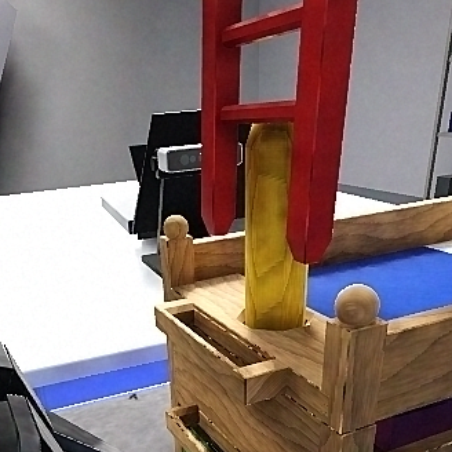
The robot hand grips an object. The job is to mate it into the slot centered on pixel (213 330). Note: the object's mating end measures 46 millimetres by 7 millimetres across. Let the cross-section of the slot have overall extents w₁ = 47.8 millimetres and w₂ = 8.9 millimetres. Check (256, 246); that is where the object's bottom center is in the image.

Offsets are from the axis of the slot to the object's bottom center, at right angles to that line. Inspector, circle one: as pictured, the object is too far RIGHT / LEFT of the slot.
Right
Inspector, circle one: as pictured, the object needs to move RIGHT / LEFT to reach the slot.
Left
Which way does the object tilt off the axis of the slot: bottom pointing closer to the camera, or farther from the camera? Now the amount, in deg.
3° closer
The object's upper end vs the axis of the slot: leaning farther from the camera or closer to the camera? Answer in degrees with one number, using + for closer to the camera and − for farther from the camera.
-3
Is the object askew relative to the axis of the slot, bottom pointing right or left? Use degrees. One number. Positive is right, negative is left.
-3
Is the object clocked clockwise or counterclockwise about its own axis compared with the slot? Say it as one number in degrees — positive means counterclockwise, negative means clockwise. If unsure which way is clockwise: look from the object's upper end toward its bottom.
2
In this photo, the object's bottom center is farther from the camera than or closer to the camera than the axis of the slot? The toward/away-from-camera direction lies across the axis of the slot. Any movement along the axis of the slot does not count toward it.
Closer
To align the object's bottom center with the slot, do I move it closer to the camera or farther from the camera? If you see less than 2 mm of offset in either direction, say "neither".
Farther
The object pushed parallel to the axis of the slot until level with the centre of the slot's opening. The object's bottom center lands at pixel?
(255, 349)
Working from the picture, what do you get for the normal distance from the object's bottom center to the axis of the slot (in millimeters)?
18.5
